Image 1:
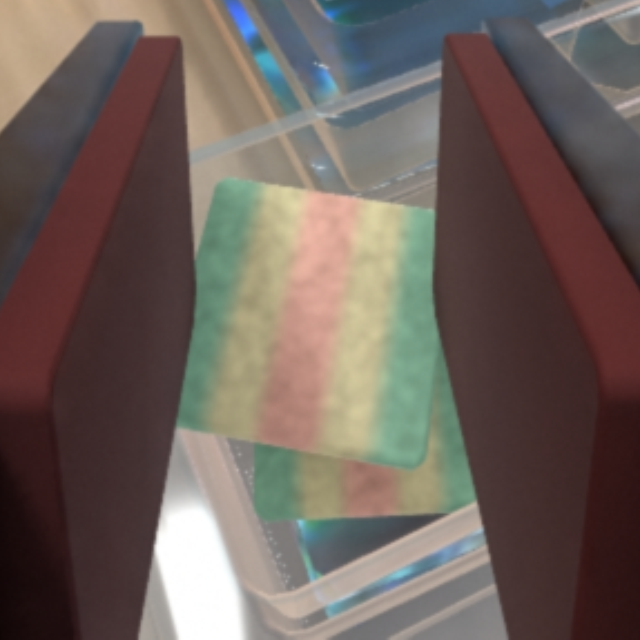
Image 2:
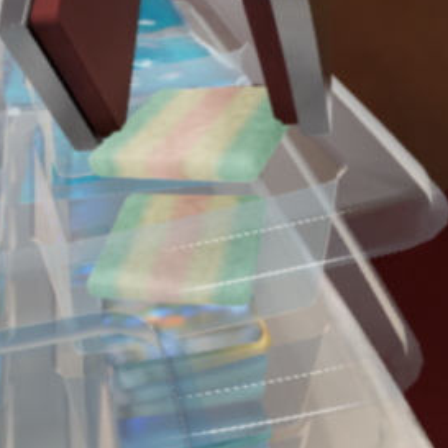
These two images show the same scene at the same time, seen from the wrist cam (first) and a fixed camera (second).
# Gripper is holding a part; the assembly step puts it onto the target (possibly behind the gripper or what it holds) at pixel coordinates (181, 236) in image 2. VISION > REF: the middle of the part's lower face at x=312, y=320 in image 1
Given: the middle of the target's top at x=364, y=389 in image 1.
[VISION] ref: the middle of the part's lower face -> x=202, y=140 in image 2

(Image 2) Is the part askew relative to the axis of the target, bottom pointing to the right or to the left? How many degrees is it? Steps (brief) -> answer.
Bottom at x=202, y=140
10 mm back along its center line: x=189, y=62
If it were straight, that would be at x=194, y=64
The difference has a component of 5.0 px to the left
At about 8.42 px/mm, that's 5.0 / 8.42 = 0.6 mm
Its top leans asin(0.6 / 10) = 3° that way, so its bottom points to the right
Final answer: 3° right

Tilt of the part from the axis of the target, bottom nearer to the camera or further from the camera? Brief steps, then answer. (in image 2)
If it were straight, the part would be seen about 62° from end-on
It's seen about 67° from end-on
Its top leans 67 - 62 = 5° further from the camera, so its bottom points nearer to the camera
Final answer: nearer

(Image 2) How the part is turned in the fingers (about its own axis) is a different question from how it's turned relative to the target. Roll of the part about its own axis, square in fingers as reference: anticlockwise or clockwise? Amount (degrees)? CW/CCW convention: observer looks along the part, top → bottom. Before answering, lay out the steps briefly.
Across its bottom, its midline runs from x=128, y=139 to x=283, y=141
Square in the fingers, that would run from x=123, y=146 to x=285, y=134
So it's rolled about 11° clockwise
Final answer: 11° clockwise

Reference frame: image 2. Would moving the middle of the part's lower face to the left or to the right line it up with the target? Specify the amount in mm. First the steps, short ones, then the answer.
Bottom at x=202, y=140, target at x=181, y=236
Gap along the axis ≈ 14.2 mm
Pushed straight on, it lands at x=210, y=237
Its miss has a component of 28.0 px to the right
Scale that way ≈ 7.53 px/mm
Offset = 28.0 / 7.53 = 3.7 mm
Final answer: 3.7 mm left

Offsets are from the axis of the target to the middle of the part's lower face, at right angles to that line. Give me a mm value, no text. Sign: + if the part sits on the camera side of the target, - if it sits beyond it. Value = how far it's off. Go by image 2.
1.0

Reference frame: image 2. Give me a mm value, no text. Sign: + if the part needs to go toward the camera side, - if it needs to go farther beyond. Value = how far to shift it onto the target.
-1.0

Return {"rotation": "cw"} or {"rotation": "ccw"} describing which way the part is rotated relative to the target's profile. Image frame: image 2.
{"rotation": "cw"}

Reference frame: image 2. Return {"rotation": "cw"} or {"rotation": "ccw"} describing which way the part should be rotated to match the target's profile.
{"rotation": "ccw"}

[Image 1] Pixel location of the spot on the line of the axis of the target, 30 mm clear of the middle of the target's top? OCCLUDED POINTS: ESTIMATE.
x=351, y=215

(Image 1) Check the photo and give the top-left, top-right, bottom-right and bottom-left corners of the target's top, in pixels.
x=254, y=292, x=463, y=280, x=493, y=504, x=250, y=515

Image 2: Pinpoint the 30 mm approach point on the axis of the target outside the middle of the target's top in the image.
x=156, y=18

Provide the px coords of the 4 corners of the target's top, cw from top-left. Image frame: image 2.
x=126, y=191, x=267, y=193, x=249, y=291, x=83, y=281

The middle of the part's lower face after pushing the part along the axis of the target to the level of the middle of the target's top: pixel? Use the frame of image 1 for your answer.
x=323, y=389
